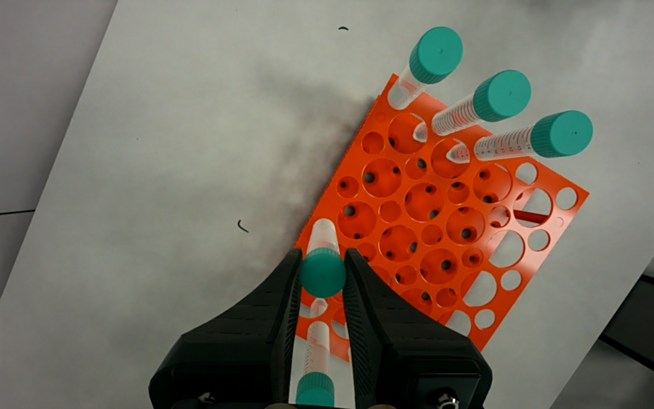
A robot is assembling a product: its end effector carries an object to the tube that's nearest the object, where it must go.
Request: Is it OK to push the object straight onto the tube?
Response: Not yet. Swing the object's rear end 2° to the far side, pivoting on its leading end. Move the object 5.9 mm to the near side. Then slide it straight on.
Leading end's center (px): x=323, y=268
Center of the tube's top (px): x=323, y=255
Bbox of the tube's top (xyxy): [306, 238, 339, 271]
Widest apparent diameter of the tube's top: 34 px
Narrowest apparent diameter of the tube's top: 32 px
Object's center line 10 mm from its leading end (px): x=323, y=276
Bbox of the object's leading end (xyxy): [301, 246, 345, 289]
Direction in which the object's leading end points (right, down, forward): [-0.01, -0.07, 1.00]
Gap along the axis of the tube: 2.4 mm
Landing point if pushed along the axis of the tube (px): x=323, y=266
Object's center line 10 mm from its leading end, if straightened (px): x=323, y=276
